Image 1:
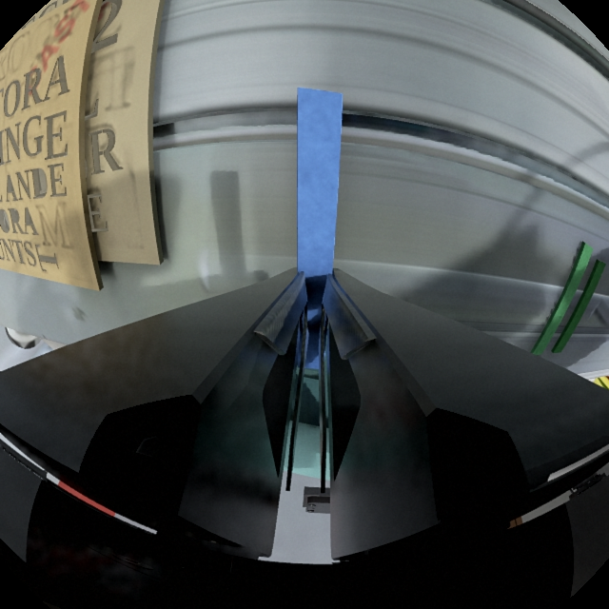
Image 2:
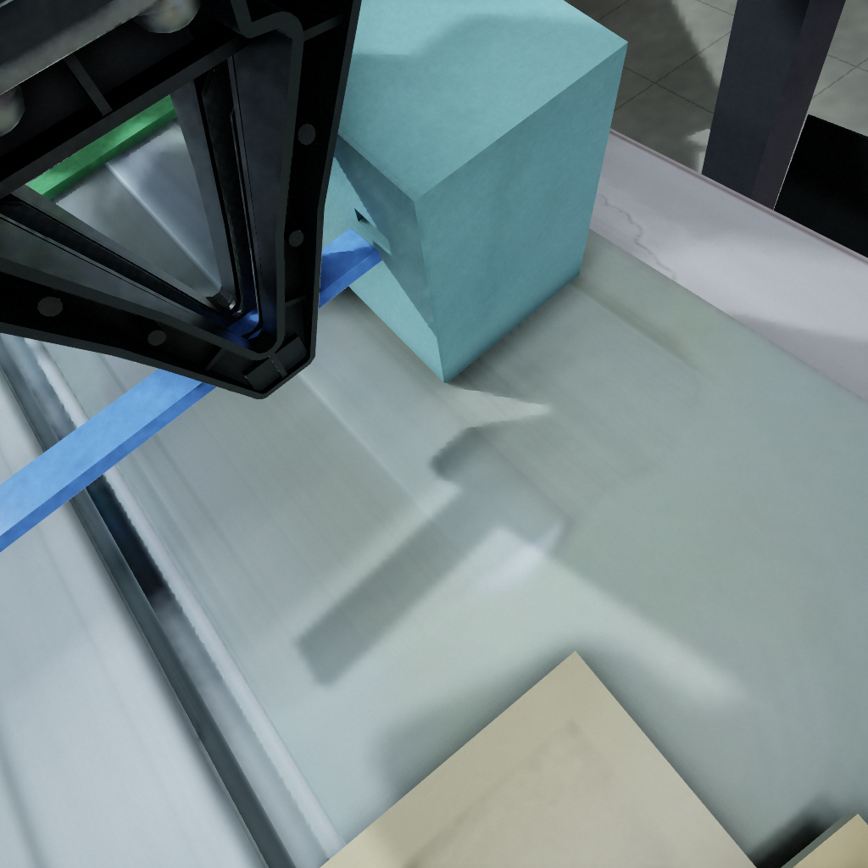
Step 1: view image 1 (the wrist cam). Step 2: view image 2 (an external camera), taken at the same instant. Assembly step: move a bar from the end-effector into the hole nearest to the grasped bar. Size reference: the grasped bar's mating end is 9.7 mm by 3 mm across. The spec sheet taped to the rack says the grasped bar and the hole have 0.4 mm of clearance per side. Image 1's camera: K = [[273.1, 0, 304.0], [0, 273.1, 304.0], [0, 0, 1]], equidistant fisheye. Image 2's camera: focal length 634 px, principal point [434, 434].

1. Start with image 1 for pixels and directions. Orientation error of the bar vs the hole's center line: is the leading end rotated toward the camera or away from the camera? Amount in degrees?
Away, 0.9°
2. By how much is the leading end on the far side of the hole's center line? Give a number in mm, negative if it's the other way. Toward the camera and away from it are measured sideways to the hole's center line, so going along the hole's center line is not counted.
2
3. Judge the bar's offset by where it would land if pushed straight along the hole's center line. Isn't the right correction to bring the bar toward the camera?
Yes
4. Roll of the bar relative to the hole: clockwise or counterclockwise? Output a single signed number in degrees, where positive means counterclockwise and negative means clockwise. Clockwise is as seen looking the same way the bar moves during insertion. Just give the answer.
10.5
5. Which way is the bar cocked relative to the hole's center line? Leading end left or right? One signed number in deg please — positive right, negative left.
0.6
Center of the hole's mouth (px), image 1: [309, 374]
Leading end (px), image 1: [310, 365]
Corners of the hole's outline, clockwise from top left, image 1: [296, 367], [324, 372], [322, 380], [293, 375]
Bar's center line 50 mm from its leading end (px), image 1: [317, 233]
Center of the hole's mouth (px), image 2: [372, 230]
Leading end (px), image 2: [366, 243]
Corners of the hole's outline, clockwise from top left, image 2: [354, 207], [388, 239], [391, 252], [358, 221]
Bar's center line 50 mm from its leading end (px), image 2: [152, 402]
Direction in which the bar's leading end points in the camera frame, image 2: [0.75, -0.63, 0.19]
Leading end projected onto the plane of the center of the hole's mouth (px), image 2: [374, 237]
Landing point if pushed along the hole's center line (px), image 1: [310, 369]
